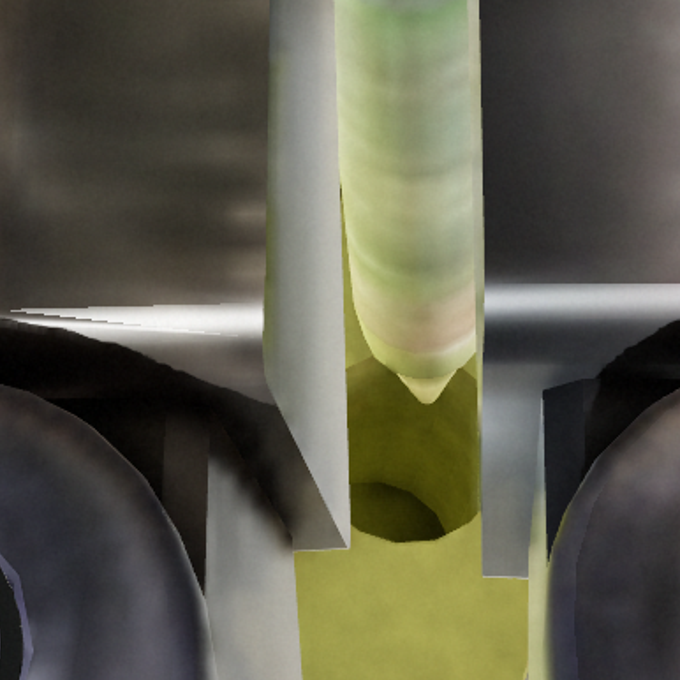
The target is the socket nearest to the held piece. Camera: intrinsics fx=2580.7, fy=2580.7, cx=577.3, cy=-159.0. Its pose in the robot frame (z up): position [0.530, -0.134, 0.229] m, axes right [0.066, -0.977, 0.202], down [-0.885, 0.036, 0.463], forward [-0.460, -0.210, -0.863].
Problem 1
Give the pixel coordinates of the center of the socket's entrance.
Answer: [407, 444]

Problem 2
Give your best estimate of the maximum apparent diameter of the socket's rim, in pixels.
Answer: 199 px

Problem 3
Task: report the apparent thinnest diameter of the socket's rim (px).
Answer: 190 px

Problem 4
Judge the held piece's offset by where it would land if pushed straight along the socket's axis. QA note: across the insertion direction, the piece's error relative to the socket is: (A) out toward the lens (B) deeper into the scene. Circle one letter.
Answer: B

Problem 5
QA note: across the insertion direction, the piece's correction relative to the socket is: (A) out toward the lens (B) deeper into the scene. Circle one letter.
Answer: A

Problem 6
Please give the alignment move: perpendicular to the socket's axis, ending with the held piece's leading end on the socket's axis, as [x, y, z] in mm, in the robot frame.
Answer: [-0.3, 0.5, 0.5]

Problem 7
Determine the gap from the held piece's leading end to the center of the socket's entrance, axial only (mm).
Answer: 9 mm

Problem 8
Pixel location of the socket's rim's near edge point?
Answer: [377, 539]

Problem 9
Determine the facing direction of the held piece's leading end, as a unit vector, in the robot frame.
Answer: [-0.84, -0.12, -0.52]

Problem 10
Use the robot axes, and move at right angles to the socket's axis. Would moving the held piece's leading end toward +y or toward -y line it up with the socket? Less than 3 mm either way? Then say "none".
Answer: none

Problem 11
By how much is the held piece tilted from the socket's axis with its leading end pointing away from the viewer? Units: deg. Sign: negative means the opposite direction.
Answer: 3

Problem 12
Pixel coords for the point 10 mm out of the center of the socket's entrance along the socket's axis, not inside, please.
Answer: [422, 396]

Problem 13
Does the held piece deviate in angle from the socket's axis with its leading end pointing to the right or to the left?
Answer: Right

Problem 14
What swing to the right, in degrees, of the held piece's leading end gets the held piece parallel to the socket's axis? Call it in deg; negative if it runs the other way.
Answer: -6

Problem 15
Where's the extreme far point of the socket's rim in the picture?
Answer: [436, 353]

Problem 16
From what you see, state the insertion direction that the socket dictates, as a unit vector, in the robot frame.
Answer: [-0.85, -0.01, -0.52]

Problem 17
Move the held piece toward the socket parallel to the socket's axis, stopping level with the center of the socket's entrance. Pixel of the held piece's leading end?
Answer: [413, 435]

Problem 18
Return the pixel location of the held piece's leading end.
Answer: [427, 394]

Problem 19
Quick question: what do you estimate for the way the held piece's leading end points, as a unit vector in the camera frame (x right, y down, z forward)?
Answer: [-0.04, 0.50, 0.86]

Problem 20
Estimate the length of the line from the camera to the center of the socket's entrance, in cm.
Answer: 18.2 cm
